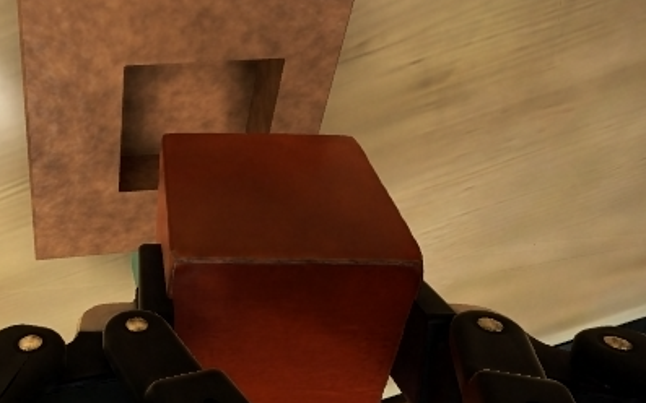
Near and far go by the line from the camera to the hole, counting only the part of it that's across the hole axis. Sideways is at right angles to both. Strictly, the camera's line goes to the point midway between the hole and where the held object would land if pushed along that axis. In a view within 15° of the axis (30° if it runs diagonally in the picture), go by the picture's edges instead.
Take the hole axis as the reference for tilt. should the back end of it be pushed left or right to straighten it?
right

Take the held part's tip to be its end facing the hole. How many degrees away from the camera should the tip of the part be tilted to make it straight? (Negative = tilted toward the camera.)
-9°

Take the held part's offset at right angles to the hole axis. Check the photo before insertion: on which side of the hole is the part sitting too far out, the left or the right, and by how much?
The right, 4.0 mm

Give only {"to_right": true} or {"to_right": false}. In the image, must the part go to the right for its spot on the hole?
{"to_right": false}

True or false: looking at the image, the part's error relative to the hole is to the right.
True
